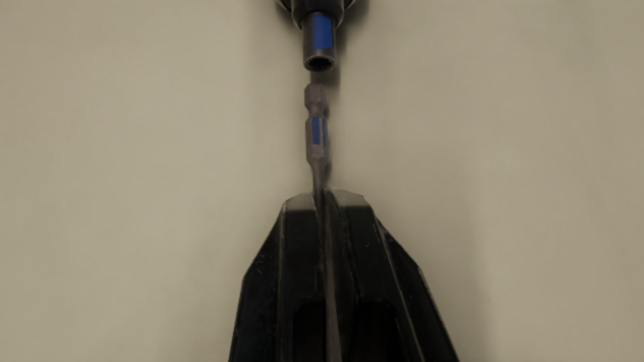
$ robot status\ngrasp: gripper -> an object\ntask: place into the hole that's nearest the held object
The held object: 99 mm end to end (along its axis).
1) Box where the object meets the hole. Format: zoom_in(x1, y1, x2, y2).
zoom_in(230, 0, 390, 160)
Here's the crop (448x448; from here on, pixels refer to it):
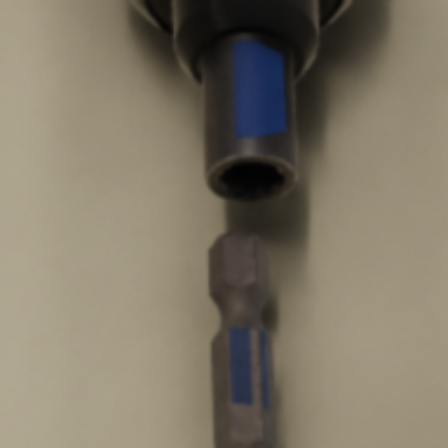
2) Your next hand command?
Tilt the object's tail end 2 deg away from the camera, pivoting on its leading end. Move the object 2 mm right and 8 mm towards the camera. Then slide it straight in.
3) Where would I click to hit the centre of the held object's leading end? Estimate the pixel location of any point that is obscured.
(237, 242)
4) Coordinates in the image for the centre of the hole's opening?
(251, 180)
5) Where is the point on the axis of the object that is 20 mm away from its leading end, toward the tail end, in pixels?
(244, 402)
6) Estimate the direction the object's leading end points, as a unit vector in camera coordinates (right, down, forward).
[-0.04, -0.97, 0.25]
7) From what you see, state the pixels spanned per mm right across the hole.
9.1
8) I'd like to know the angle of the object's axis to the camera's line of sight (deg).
61 deg
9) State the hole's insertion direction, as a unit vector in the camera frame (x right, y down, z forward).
[-0.03, -0.98, 0.21]
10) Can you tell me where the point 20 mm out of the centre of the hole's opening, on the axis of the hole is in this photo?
(258, 352)
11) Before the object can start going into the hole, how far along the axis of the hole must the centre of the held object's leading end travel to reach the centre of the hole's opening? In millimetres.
3 mm
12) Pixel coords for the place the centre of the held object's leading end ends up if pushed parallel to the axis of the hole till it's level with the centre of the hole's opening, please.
(237, 219)
